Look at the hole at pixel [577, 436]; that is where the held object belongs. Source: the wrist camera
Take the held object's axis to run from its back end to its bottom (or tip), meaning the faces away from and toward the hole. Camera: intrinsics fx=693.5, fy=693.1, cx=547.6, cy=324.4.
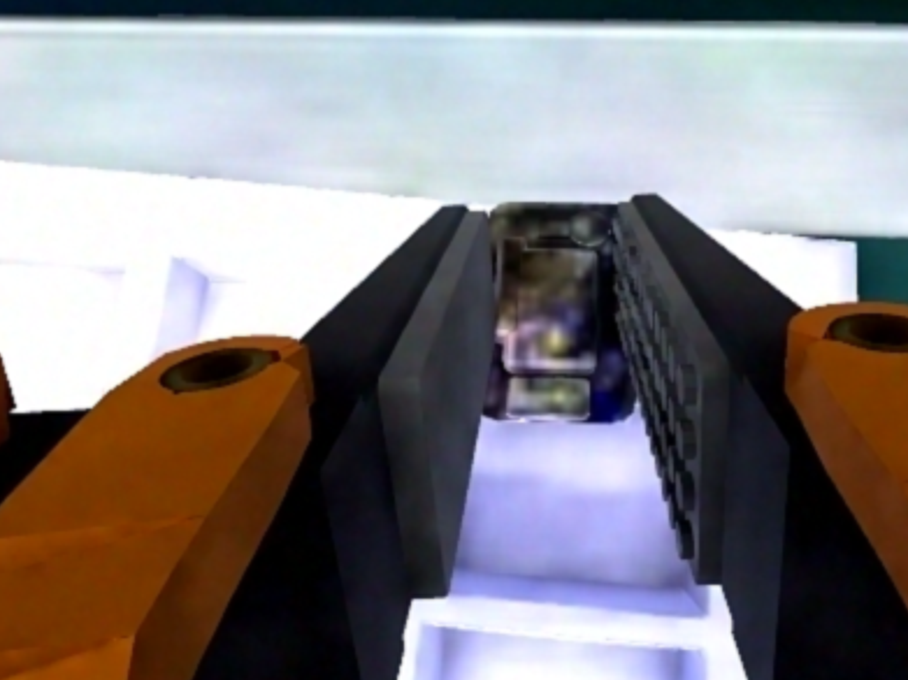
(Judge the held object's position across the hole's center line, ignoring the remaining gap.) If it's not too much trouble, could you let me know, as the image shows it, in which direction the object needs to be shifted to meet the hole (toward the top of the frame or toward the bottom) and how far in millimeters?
Toward the bottom of the frame, 21.6 mm

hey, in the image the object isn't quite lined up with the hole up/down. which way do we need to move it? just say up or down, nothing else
down

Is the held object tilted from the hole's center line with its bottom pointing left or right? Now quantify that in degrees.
0°

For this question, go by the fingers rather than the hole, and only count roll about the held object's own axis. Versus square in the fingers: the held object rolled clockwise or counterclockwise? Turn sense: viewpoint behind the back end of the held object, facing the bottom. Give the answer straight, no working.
Clockwise

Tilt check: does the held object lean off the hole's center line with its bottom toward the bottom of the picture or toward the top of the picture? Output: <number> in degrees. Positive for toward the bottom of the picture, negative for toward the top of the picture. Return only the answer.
9

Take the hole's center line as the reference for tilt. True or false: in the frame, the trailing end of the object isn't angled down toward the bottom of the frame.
True
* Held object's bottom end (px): [557, 308]
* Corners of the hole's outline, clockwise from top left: [458, 271], [721, 291], [708, 618], [423, 592]
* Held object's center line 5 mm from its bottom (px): [557, 297]
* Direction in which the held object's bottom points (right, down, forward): [0.03, 0.33, 0.94]
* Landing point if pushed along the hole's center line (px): [558, 314]
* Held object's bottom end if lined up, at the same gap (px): [577, 436]
